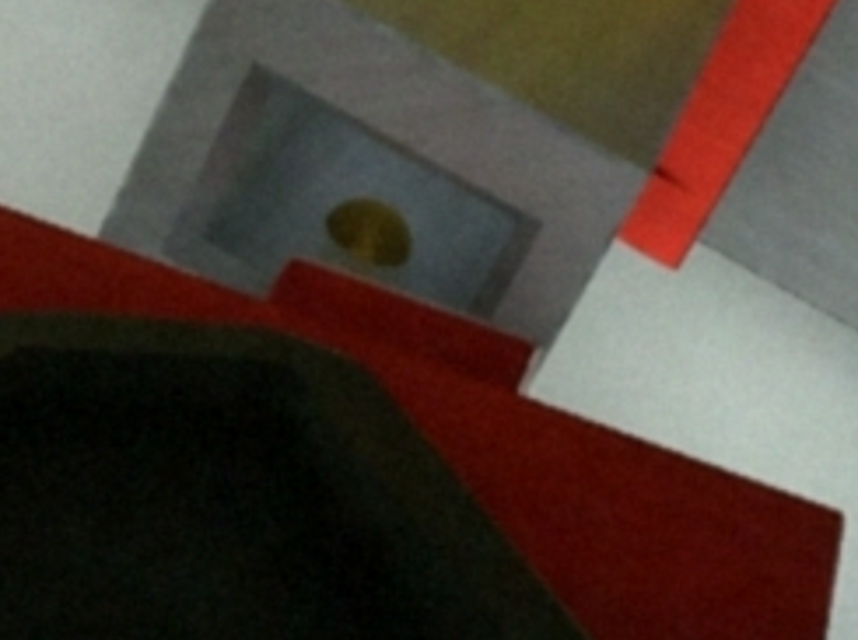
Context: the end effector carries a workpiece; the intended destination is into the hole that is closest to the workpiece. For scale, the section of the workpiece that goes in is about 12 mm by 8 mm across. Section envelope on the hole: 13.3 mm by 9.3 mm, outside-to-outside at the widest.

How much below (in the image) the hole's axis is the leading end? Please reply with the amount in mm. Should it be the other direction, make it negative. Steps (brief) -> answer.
Leading end at (415, 334), hole at (347, 239)
Gap along the axis ≈ 0.6 mm
Pushed straight in, it lands at (419, 328)
Its miss has a component of 84.6 px toward the bottom of the picture
Scale that way ≈ 19.21 px/mm
Offset = 84.6 / 19.21 = 4.4 mm
Answer: 4.4
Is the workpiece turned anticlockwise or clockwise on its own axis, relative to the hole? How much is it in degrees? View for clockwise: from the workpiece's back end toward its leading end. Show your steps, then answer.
Across its leading end, its midline runs from (298, 291) to (533, 377)
Matched to the hole, that would run from (306, 272) to (525, 395)
So it's rolled about 11° anticlockwise
Answer: 11° anticlockwise
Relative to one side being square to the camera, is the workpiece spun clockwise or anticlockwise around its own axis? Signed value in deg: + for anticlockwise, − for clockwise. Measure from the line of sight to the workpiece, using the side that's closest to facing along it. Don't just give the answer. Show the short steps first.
Across its leading end, its midline runs from (298, 291) to (533, 377)
Square to the camera, that would run from (308, 267) to (522, 400)
So it's rolled about 14° anticlockwise
Answer: 14
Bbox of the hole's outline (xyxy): [173, 75, 528, 397]
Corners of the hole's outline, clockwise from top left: (259, 75), (528, 227), (432, 397), (173, 250)
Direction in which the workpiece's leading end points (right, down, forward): [0.17, -0.30, 0.94]
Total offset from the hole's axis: 5.5 mm
